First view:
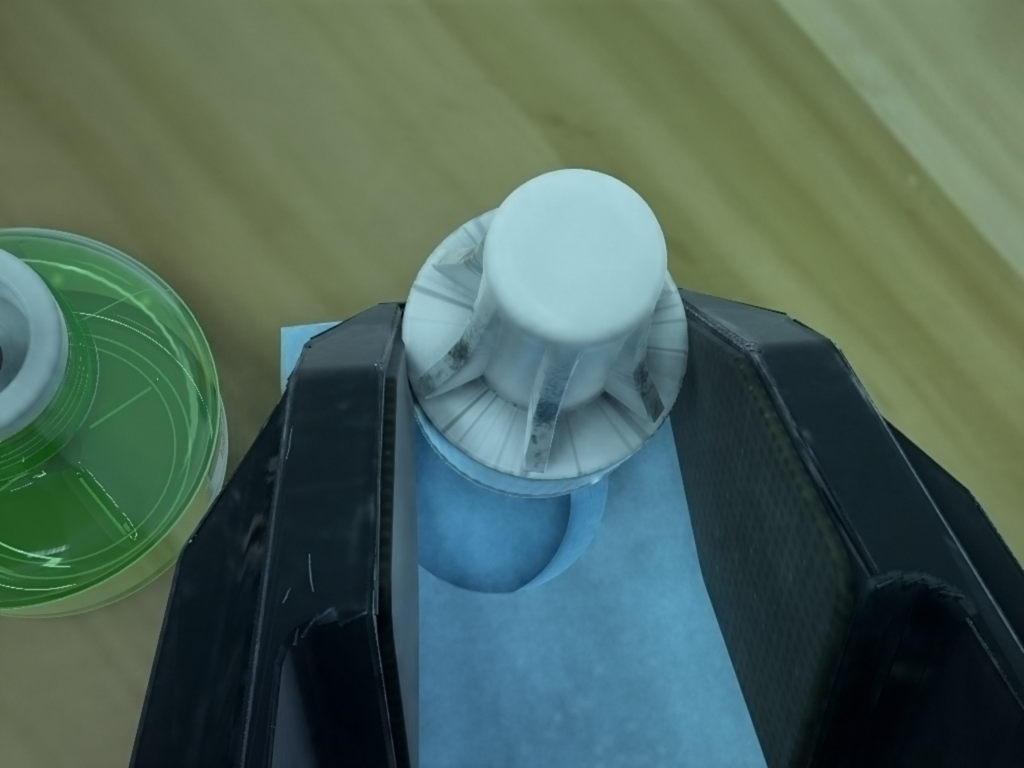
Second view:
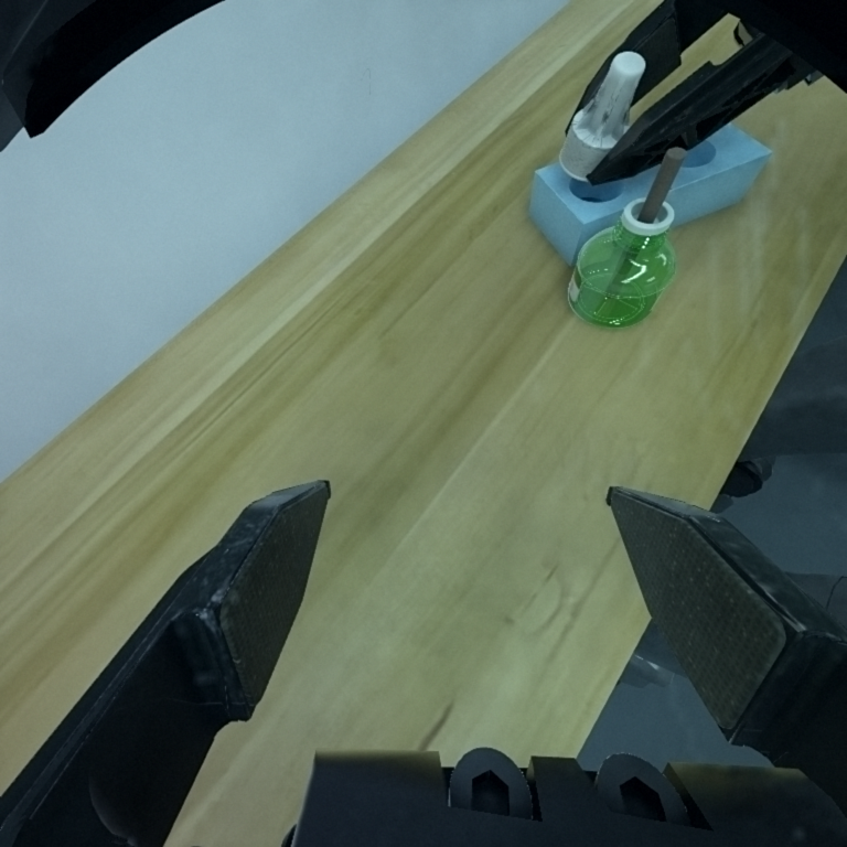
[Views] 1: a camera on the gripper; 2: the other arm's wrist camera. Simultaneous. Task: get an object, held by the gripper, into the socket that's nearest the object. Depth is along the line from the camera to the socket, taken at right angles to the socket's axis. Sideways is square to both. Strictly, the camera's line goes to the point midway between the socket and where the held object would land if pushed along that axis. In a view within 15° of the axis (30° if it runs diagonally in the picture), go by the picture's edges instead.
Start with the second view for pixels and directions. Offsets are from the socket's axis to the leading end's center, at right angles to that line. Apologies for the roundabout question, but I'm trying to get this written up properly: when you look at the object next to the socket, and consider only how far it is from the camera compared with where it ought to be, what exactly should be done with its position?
Move it farther from the camera
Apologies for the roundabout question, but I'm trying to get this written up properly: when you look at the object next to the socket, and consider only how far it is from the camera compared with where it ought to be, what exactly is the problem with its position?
It's too close to the camera
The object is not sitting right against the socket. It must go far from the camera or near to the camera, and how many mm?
Far from the camera, by 3.2 mm.
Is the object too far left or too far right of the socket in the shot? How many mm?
Left, 8.6 mm
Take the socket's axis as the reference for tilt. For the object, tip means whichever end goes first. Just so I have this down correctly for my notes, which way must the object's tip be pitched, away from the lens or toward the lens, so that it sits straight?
Toward
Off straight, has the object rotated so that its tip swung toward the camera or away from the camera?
Away from the camera
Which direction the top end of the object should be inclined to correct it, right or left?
It should be inclined to the left.
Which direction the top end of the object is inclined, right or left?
It is inclined to the right.
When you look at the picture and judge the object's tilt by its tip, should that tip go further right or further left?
The tip should go further right.
